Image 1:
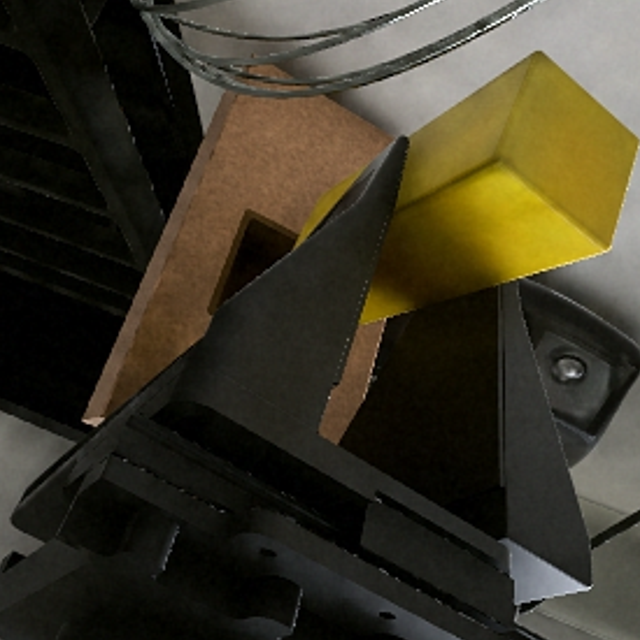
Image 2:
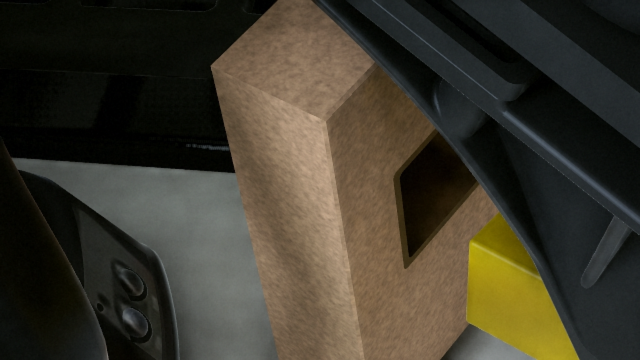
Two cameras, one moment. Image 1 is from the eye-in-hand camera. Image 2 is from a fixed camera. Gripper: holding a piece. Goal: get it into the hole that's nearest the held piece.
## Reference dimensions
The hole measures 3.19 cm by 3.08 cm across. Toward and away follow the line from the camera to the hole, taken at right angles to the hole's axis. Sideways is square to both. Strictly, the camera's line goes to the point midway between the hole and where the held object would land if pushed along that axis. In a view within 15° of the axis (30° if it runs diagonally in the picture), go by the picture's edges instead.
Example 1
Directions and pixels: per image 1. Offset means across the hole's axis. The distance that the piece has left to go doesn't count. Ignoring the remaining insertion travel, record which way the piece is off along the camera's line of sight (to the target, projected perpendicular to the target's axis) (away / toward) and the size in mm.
Away, 9.4 mm
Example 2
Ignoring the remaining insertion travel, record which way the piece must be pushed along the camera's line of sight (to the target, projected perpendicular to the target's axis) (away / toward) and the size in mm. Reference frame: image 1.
Toward, 9.4 mm
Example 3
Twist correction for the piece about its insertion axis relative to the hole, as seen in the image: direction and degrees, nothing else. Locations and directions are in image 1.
counterclockwise 8°
